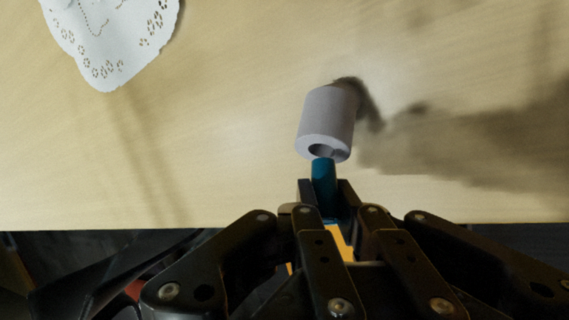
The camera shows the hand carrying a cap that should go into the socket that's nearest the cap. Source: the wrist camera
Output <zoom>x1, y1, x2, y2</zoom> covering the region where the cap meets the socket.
<zoom>250, 100, 390, 240</zoom>
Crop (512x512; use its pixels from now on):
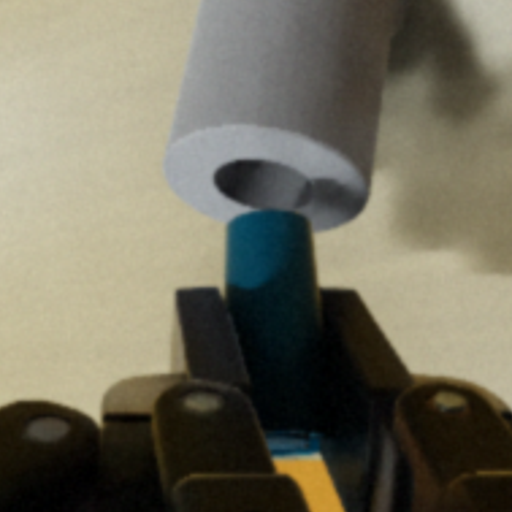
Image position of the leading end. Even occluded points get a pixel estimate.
[268, 225]
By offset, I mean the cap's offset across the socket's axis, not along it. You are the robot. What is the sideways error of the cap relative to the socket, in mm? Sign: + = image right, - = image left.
+1.9 mm
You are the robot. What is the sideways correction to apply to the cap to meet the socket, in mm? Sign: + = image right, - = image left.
-1.9 mm
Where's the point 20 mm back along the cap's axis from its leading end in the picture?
[273, 345]
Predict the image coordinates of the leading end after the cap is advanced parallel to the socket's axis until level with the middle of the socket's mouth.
[277, 176]
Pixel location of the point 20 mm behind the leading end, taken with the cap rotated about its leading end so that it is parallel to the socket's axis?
[248, 340]
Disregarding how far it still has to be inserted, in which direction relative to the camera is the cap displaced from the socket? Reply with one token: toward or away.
toward
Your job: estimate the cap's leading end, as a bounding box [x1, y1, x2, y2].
[225, 207, 312, 242]
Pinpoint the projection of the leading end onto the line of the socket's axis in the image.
[254, 234]
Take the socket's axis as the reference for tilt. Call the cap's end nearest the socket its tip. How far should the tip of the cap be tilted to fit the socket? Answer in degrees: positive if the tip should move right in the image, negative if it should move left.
+11.2°
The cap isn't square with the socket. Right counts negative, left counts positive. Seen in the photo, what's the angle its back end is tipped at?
-11.2°
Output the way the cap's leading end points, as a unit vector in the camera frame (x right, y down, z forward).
[0.02, -0.92, 0.40]
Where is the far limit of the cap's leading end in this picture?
[264, 242]
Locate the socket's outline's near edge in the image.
[268, 160]
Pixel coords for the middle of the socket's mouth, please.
[263, 186]
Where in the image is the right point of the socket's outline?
[314, 194]
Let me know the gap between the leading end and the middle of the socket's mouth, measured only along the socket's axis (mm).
9.2
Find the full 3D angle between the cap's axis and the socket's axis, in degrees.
11.7
